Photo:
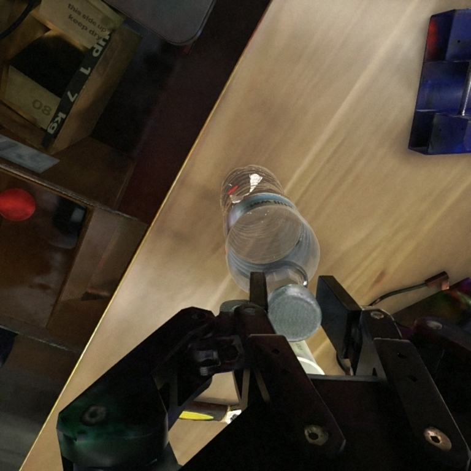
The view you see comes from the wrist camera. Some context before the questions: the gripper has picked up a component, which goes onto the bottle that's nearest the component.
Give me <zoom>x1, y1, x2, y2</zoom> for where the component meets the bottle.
<zoom>220, 210, 350, 340</zoom>
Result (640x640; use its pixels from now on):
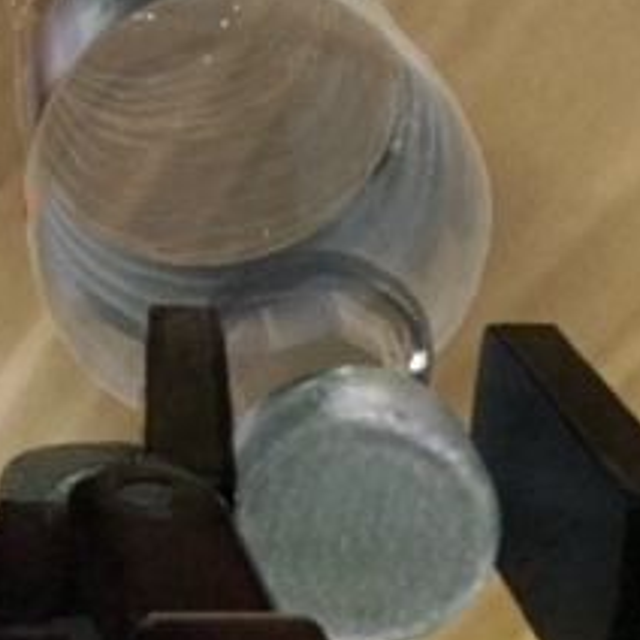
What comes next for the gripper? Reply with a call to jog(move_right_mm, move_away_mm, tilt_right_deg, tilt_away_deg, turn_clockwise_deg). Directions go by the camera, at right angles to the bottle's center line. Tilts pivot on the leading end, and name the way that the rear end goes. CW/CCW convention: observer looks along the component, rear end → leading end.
jog(0.0, 6.5, 1, 4, 0)
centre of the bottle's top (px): [323, 407]
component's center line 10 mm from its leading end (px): [365, 541]
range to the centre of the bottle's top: 19.4 cm
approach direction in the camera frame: [-0.06, -0.42, 0.91]
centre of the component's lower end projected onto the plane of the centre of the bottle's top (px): [307, 361]
